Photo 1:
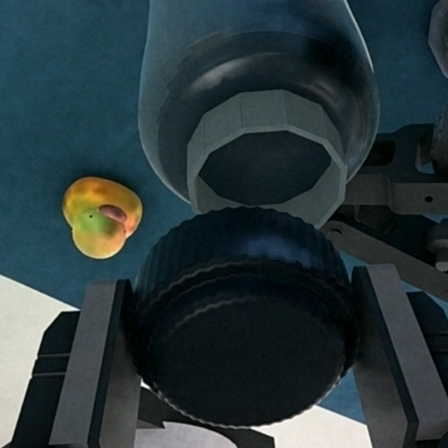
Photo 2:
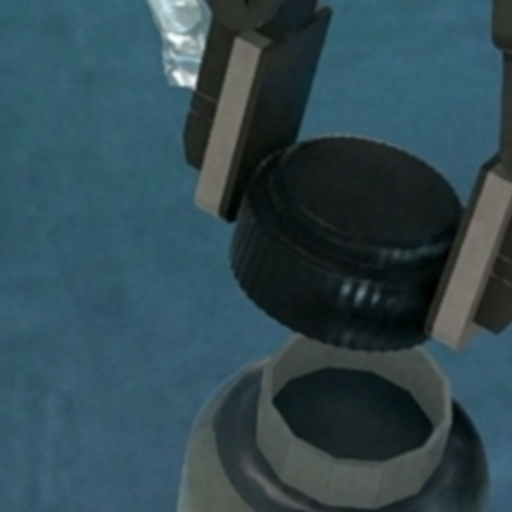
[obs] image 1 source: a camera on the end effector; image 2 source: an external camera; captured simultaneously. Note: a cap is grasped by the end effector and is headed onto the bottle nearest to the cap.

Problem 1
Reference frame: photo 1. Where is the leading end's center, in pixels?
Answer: (242, 294)

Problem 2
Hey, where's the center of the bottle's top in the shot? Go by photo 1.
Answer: (267, 190)

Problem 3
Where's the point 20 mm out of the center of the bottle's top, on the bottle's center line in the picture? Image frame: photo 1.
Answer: (274, 258)

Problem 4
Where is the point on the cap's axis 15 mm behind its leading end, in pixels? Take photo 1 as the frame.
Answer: (245, 349)

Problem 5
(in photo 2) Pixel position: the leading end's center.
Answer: (342, 278)

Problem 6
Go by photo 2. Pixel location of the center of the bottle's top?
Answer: (357, 391)

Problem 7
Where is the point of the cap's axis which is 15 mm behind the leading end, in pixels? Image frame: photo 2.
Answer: (363, 211)

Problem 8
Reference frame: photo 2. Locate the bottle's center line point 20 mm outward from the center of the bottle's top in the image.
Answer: (374, 319)

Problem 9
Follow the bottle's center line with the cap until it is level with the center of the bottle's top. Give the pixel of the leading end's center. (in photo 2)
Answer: (321, 378)

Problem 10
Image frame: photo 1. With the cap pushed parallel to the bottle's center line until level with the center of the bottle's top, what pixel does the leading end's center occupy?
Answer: (235, 197)

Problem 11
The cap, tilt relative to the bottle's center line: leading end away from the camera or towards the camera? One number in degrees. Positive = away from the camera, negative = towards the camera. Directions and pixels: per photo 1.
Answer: 12

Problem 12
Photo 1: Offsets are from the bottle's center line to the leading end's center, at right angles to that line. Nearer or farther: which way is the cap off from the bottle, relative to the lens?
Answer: Farther

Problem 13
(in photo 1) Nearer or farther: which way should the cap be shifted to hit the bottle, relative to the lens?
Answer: Nearer

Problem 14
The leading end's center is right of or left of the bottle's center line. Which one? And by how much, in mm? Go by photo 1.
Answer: 7.1 mm left

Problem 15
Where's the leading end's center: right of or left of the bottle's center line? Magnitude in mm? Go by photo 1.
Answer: 7.1 mm left
